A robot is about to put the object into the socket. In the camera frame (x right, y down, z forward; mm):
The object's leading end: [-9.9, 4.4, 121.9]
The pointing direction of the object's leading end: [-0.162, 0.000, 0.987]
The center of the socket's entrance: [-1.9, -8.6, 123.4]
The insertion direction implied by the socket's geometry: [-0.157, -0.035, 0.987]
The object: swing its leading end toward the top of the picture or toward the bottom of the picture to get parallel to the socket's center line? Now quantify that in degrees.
Up, 2°
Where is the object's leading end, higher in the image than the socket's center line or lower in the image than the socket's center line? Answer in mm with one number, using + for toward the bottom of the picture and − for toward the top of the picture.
13.0
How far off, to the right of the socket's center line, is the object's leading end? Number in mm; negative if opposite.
-8.3
